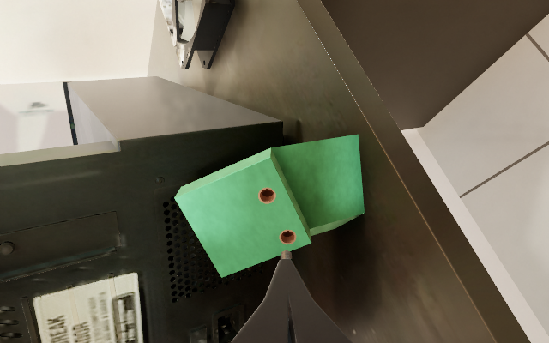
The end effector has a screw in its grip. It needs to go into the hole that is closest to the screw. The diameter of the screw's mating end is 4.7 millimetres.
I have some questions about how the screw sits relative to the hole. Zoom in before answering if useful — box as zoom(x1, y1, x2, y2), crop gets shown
zoom(240, 180, 340, 280)
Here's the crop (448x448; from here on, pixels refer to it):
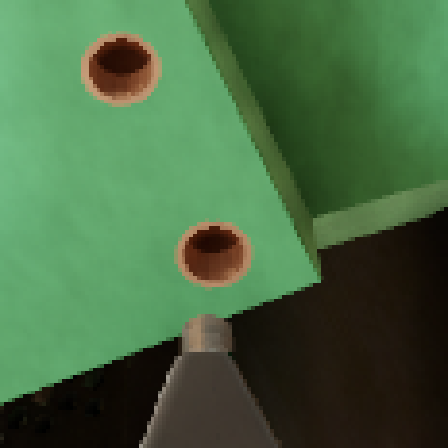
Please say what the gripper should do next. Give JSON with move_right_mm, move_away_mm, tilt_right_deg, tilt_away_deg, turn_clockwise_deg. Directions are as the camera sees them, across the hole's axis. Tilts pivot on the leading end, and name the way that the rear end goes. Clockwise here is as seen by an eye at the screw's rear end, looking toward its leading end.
{"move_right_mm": 1.0, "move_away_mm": 1.9, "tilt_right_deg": 0, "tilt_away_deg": -9, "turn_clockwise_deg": 0}
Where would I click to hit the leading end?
(206, 328)
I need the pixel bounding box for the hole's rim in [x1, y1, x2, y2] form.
[183, 227, 244, 281]
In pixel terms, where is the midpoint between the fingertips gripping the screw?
(201, 404)
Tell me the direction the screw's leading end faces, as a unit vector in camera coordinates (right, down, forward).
[0.00, -0.48, 0.87]
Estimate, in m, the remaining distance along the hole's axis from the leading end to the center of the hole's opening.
0.017 m
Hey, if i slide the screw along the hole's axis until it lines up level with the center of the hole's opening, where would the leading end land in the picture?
(203, 239)
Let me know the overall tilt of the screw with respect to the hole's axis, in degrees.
9 deg
